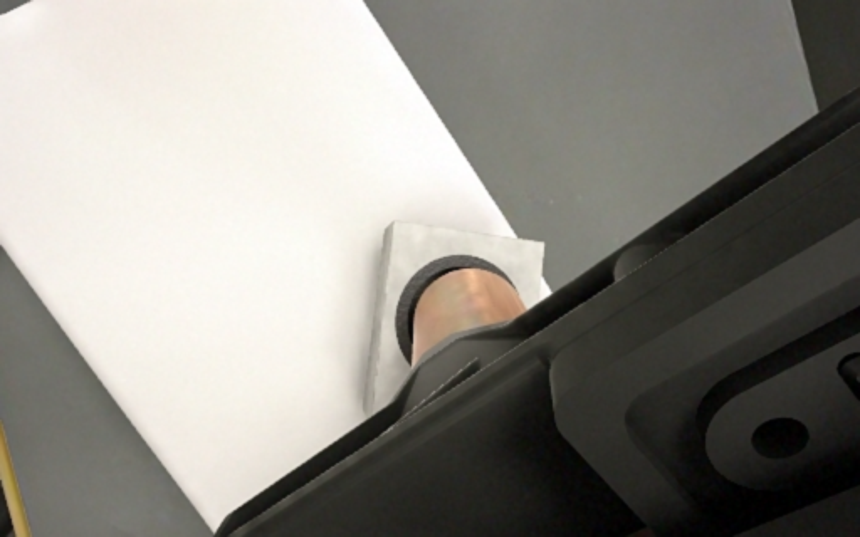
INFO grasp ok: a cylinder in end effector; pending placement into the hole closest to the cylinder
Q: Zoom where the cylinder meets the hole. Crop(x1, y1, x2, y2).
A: crop(390, 230, 600, 440)
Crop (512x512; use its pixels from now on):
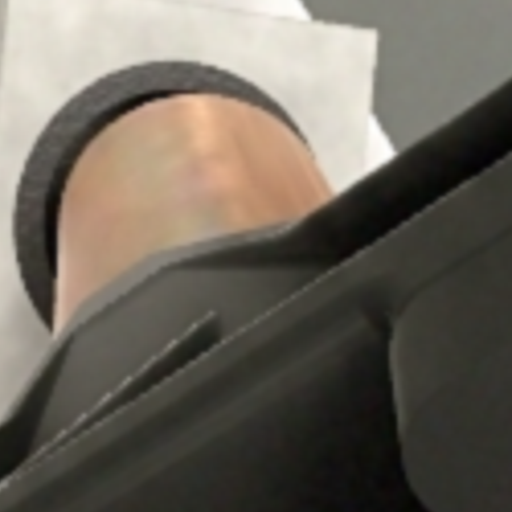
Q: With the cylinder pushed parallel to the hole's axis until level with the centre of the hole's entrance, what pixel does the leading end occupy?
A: (176,220)
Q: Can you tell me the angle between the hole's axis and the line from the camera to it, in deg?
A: 16°
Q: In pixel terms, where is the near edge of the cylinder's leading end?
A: (63,193)
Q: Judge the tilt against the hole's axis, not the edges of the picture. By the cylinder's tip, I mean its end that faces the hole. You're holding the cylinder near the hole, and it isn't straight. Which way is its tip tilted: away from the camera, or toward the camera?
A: away
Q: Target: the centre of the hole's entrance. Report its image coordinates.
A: (175,223)
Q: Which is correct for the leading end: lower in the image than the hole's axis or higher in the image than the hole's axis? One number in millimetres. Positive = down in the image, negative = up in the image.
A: -1
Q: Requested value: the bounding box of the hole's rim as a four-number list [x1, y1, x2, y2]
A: [43, 90, 301, 358]
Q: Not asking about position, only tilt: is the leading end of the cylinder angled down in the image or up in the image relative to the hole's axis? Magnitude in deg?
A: up, 20°
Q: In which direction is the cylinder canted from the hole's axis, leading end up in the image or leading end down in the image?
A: up
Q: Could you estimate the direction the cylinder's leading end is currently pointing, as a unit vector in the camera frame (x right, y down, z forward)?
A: [-0.01, -0.27, 0.96]
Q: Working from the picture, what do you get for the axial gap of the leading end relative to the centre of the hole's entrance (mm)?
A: 11 mm
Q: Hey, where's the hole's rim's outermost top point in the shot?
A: (197,92)
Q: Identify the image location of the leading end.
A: (194,223)
